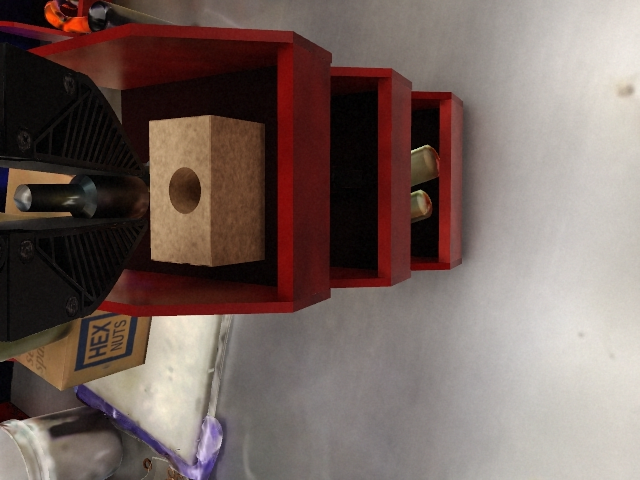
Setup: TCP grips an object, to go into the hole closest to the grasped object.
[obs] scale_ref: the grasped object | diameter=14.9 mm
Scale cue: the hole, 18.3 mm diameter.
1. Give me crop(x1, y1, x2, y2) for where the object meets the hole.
crop(0, 20, 380, 400)
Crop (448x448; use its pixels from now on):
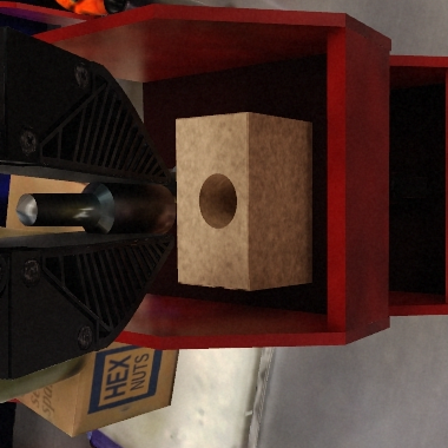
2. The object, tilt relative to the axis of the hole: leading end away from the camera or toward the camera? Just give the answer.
away
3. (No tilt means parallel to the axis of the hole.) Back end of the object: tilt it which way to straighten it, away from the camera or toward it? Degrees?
Away from the camera, 6°
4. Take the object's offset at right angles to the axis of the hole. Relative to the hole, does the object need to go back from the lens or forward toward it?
Back from the lens, 4.4 mm.
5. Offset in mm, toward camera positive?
4.4 mm
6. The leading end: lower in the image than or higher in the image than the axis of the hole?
lower
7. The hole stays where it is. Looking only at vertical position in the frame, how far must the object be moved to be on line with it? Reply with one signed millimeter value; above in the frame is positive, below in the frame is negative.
+2.8 mm
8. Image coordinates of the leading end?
(157, 209)
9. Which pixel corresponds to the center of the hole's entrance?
(217, 201)
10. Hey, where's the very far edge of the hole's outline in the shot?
(198, 201)
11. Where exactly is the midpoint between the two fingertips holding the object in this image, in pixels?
(126, 208)
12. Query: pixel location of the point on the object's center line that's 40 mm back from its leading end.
(33, 209)
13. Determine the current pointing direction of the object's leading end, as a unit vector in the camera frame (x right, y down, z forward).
[0.49, -0.06, 0.87]
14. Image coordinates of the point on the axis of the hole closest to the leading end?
(148, 200)
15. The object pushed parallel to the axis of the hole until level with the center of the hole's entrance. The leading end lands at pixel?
(226, 209)
